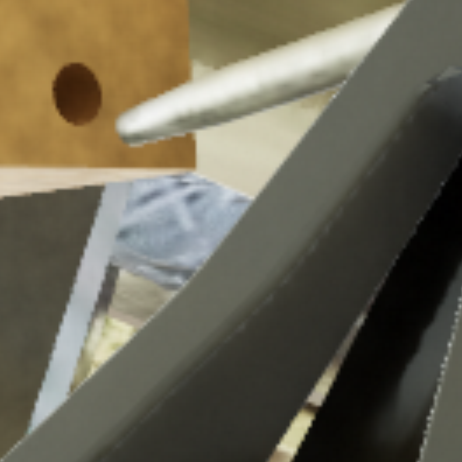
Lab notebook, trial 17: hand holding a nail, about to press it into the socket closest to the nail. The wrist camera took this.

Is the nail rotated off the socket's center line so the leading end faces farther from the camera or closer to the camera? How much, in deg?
1 deg farther

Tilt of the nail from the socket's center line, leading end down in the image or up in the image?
down

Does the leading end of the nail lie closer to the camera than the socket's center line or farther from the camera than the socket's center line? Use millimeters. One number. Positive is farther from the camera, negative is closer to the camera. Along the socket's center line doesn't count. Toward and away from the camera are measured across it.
+3.9

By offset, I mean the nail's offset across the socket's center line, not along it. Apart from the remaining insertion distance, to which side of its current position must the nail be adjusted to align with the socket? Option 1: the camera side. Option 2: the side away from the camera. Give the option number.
1
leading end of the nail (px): (130, 128)
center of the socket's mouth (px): (77, 94)
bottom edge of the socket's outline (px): (83, 126)
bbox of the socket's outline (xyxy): [52, 62, 101, 126]
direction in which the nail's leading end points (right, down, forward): [-0.63, 0.23, 0.74]
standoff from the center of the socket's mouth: 1.9 mm
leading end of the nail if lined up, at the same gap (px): (91, 91)
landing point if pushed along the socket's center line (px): (116, 130)
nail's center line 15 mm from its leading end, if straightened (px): (248, 109)
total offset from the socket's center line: 5.5 mm
